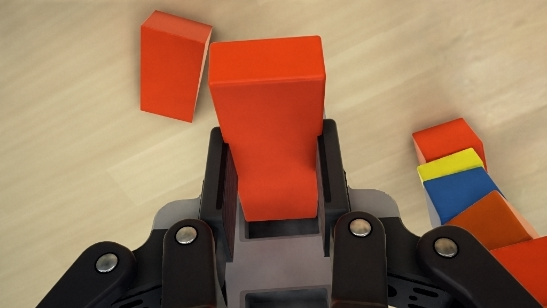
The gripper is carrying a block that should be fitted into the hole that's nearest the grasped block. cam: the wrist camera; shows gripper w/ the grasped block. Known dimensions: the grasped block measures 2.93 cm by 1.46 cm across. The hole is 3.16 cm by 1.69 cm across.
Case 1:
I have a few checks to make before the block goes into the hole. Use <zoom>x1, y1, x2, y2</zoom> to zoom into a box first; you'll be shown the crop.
<zoom>170, 10, 430, 270</zoom>
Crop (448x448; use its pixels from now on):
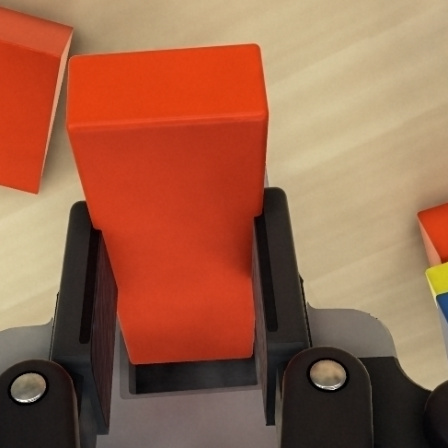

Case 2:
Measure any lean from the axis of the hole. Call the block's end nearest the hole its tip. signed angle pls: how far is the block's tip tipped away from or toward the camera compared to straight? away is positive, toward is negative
+3°

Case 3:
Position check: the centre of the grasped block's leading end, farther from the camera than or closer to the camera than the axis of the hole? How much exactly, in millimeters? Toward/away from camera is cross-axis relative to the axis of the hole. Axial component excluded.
Farther, 4.1 mm

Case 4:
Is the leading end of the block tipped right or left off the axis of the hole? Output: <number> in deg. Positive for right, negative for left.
-1

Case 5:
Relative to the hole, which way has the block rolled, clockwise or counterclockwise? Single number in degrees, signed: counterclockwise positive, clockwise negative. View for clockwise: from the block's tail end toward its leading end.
0

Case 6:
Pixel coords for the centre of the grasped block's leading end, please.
[190, 334]

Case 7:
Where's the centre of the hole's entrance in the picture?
[192, 357]

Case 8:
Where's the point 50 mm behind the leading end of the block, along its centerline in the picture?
[179, 224]

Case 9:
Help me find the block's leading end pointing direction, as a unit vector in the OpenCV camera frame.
[0.05, 0.51, 0.86]

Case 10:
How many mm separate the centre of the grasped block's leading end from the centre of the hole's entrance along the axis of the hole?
4.3 mm

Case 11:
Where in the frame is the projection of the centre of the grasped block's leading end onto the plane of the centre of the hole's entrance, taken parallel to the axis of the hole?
[191, 342]

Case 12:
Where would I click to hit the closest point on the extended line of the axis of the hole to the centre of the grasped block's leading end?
[191, 349]
